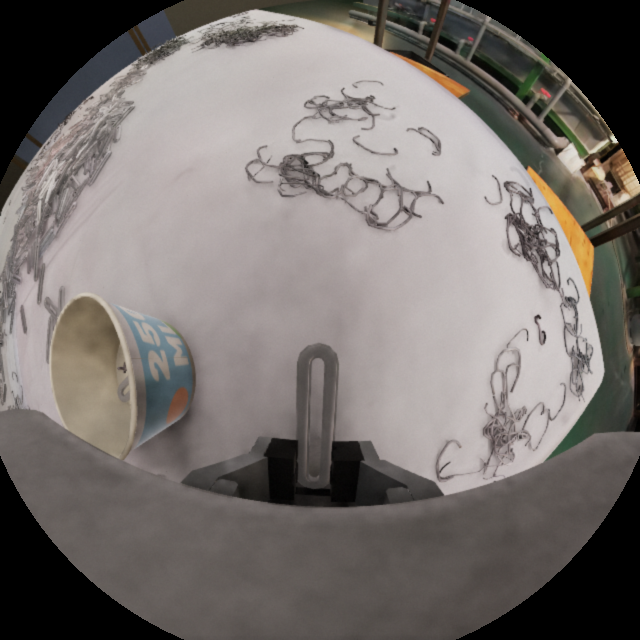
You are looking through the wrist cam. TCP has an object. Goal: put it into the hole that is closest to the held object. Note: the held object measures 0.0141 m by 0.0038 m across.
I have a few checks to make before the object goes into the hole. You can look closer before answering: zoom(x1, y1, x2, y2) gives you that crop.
zoom(220, 340, 390, 510)
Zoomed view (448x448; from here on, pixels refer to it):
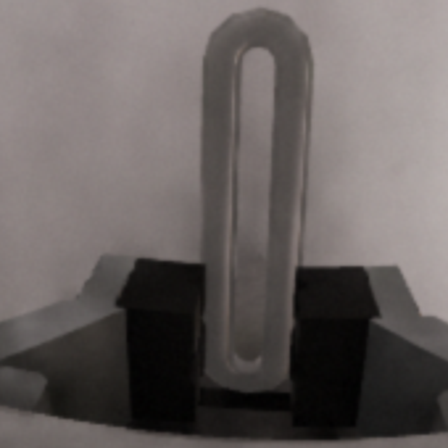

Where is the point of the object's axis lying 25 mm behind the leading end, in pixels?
(251, 256)

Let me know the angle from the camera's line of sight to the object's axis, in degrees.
49

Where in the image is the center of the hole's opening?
(245, 399)

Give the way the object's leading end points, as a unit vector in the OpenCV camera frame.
[-0.04, 1.00, 0.01]

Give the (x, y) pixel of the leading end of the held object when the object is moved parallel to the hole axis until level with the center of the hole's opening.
(246, 390)

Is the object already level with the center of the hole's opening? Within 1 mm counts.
yes

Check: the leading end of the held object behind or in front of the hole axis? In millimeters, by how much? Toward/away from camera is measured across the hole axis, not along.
2.7 mm behind

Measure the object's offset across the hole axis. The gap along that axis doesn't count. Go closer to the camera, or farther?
Closer.

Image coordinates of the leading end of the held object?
(246, 388)

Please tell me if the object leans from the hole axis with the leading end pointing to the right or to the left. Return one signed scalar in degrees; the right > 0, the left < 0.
0

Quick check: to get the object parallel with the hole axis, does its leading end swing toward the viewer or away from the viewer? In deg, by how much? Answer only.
6 deg toward

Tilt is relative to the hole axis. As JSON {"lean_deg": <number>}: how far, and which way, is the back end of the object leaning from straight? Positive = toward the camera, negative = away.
{"lean_deg": 6}
